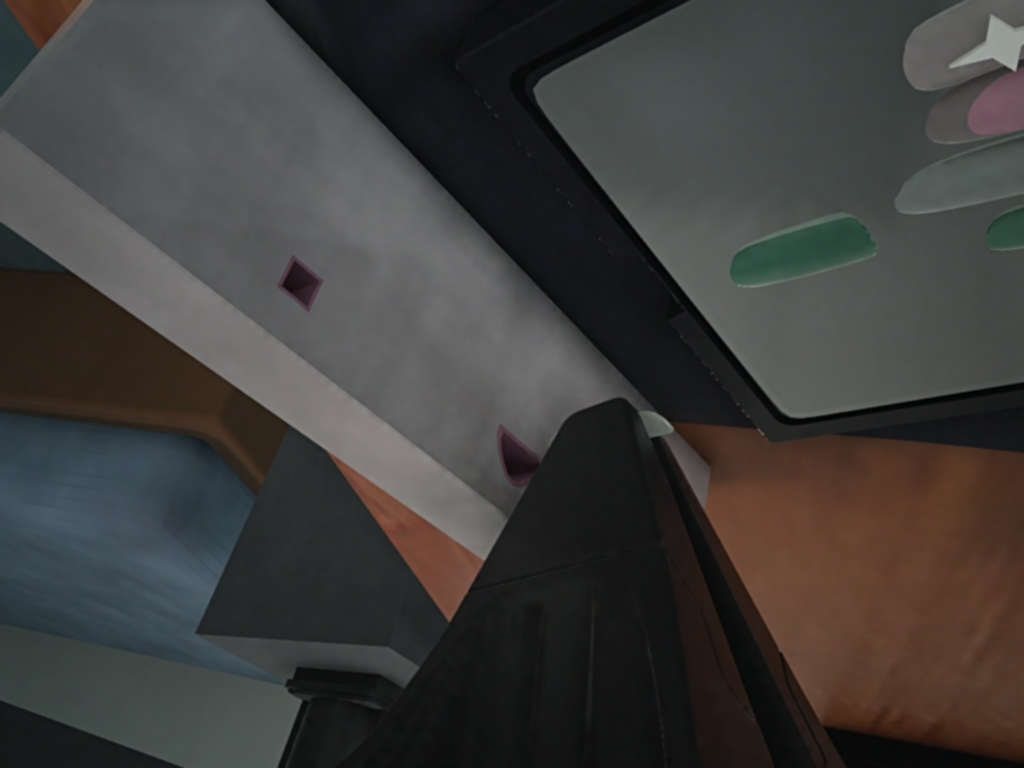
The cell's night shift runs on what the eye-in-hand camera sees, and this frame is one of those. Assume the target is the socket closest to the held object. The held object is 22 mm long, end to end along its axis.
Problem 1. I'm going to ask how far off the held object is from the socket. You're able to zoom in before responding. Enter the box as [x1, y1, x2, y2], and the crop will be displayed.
[440, 290, 710, 560]
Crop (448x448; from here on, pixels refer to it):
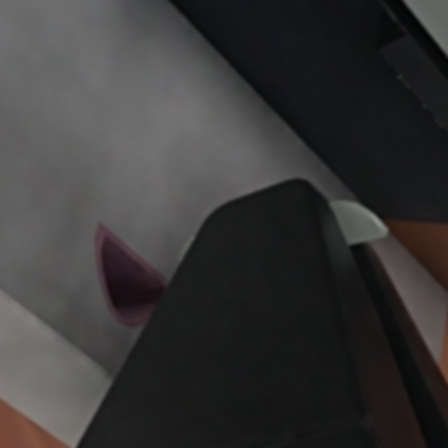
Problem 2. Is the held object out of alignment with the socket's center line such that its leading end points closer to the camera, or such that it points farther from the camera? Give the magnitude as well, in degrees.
0 degrees
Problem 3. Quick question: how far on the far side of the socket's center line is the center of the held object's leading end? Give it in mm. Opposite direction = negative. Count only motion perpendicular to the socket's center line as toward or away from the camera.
0.0
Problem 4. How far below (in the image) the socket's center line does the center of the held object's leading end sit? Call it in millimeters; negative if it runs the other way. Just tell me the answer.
-1.8
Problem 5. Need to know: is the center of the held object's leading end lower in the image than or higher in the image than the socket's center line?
higher
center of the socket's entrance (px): (128, 288)
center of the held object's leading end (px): (183, 260)
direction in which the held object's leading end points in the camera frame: [-0.76, 0.19, 0.62]
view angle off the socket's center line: 51 degrees
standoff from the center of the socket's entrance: 7.4 mm
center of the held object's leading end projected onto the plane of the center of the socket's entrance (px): (125, 270)
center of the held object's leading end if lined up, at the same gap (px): (187, 278)
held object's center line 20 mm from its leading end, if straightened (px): (363, 230)
